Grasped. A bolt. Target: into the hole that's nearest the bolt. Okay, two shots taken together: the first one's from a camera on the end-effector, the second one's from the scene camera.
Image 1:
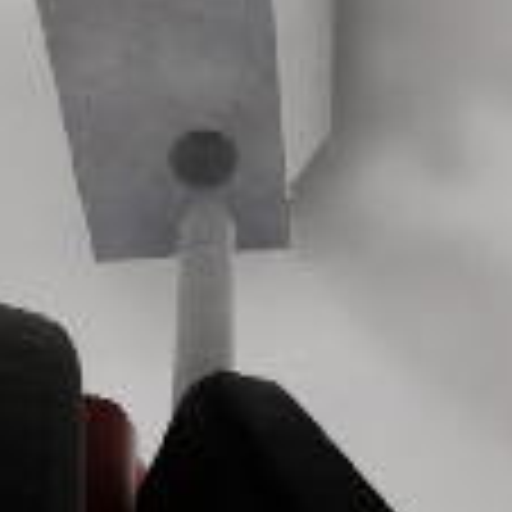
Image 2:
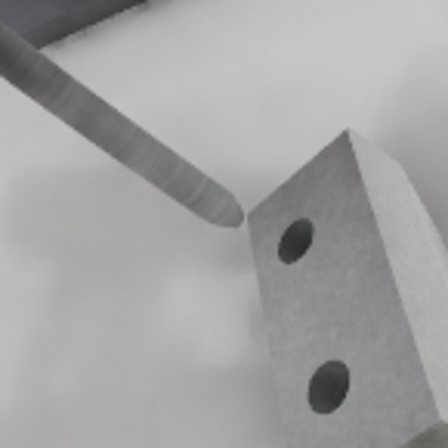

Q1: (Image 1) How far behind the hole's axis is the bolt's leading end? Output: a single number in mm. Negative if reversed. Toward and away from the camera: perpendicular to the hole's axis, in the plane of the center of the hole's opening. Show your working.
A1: Image 1: leading end at (208, 205), hole at (203, 159)
Image 2: leading end at (239, 221), hole at (295, 241)
Let g be the gap along the axis, d the offset away from image 1's camera, and s the offset to the right in image 1
s ≈ 0.7 mm
In image 1 it looks 5.0 mm out along the axis: 0.56 g + 0.83 d = 5.0
In image 2 it looks 9.1 mm out along the axis: 0.81 g + 0.44 d + 0.38 s = 9.1
Solving: g = 12.1 mm, d = -2.1 mm
So: -2.1
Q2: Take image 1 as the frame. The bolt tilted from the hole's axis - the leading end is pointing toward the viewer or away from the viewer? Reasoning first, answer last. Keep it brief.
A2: If it were straight, the bolt would be seen about 36° from end-on
It's seen about 41° from end-on
Its tail end leans 41 - 36 = 5° away from the viewer, so its leading end points toward the viewer
So: toward
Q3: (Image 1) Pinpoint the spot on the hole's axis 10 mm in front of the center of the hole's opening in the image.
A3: (201, 209)
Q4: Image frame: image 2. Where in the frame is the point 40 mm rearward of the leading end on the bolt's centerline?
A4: (31, 72)
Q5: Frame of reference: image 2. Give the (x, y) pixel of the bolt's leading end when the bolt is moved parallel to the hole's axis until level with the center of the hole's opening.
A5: (293, 252)
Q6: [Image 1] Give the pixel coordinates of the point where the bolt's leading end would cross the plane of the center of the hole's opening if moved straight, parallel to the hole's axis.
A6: (210, 145)
